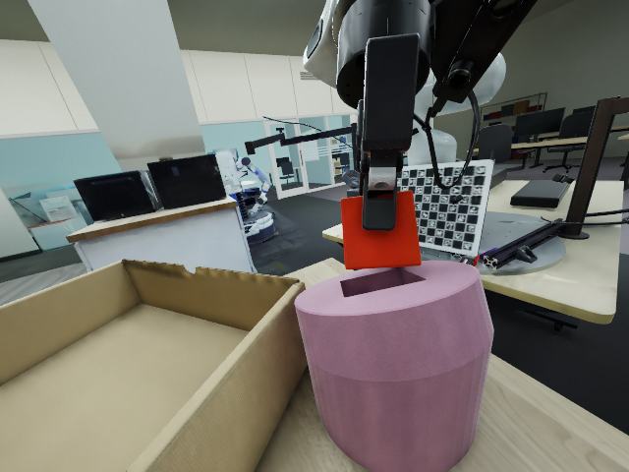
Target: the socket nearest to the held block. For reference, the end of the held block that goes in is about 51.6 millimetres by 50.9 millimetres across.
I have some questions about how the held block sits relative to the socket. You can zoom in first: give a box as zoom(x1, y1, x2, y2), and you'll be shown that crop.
zoom(280, 170, 460, 350)
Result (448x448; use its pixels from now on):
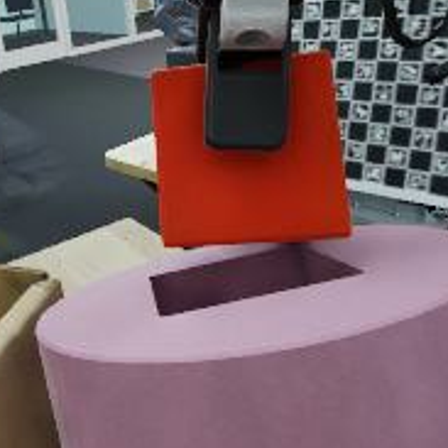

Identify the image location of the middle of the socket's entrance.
(239, 275)

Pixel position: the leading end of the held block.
(247, 240)

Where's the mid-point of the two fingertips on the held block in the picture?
(235, 165)

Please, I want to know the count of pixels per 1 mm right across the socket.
3.4

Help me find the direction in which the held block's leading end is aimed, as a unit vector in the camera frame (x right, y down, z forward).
[0.07, 0.99, -0.12]

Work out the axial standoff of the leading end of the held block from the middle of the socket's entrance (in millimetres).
7.6 mm

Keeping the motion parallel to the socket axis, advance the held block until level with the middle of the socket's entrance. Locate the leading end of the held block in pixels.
(252, 263)

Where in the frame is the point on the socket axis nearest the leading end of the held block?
(233, 250)

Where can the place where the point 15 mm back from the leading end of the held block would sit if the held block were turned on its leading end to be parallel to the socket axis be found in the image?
(236, 194)

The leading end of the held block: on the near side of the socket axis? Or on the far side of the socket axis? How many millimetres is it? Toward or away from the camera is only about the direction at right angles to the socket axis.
Hard to tell from this view: somewhere between 3.0 mm to the far side and 16.0 mm to the far side. I'd look again from closer, or from another side.

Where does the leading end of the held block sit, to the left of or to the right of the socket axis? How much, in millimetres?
right, 4.7 mm

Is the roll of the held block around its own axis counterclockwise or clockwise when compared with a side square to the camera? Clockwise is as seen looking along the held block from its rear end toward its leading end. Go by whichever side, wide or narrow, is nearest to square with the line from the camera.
counterclockwise

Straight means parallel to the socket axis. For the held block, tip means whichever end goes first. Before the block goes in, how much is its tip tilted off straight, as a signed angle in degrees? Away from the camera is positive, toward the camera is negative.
-7°

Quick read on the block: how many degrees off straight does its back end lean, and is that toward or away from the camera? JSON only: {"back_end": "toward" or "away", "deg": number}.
{"back_end": "away", "deg": 7}

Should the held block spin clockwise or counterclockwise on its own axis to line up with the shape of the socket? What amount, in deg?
counterclockwise, 7°
